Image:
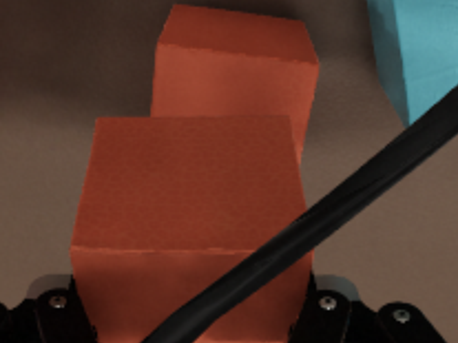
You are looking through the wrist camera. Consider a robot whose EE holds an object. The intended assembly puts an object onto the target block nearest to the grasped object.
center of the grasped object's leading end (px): [194, 186]
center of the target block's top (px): [228, 131]
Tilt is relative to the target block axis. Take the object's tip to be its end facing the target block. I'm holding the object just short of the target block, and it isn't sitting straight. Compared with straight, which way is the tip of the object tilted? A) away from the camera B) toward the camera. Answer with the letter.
B
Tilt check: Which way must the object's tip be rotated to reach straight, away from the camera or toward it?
The tip must be rotated 10° away from the camera.
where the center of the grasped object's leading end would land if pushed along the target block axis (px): [199, 141]
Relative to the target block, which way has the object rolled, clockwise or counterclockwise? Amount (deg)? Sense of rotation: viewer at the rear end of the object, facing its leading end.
counterclockwise, 6°
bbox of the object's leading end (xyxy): [95, 113, 292, 245]
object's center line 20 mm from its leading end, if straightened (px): [190, 219]
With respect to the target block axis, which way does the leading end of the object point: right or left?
left
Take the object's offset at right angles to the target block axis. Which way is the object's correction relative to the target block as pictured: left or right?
Right
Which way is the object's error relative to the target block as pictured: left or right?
Left
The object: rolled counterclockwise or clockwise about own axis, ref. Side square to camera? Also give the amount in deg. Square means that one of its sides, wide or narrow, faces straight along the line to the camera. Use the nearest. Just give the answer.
0°
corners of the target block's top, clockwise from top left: [156, 43], [321, 64], [291, 209], [143, 192]
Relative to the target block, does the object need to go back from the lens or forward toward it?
Forward toward the lens, 5.0 mm.
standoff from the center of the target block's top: 32.8 mm
